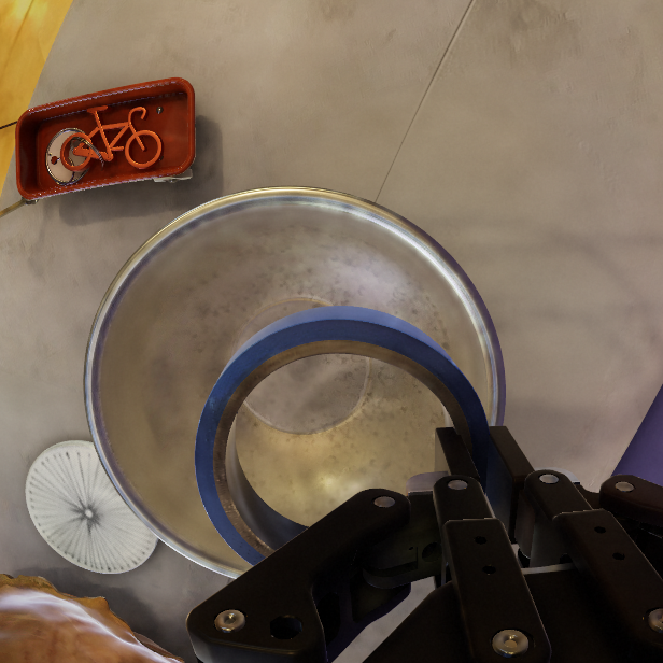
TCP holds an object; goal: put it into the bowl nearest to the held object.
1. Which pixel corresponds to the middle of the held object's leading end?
(340, 441)
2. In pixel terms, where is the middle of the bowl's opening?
(288, 414)
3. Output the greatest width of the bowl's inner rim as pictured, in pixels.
402
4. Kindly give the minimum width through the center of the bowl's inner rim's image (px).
378
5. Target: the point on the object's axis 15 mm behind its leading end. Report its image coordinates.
(341, 460)
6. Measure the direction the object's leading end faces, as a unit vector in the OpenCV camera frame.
[-0.10, -0.37, 0.93]
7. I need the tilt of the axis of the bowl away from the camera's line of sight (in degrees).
22.1
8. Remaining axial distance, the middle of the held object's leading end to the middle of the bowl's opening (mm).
51.9 mm
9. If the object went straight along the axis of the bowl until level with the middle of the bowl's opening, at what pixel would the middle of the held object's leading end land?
(339, 392)
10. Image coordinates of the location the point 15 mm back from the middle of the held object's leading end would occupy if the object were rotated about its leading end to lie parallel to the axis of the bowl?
(341, 460)
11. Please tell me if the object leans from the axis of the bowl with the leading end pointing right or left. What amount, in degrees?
0.1° right
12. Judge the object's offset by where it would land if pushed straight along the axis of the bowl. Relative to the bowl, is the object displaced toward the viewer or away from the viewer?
Toward the viewer
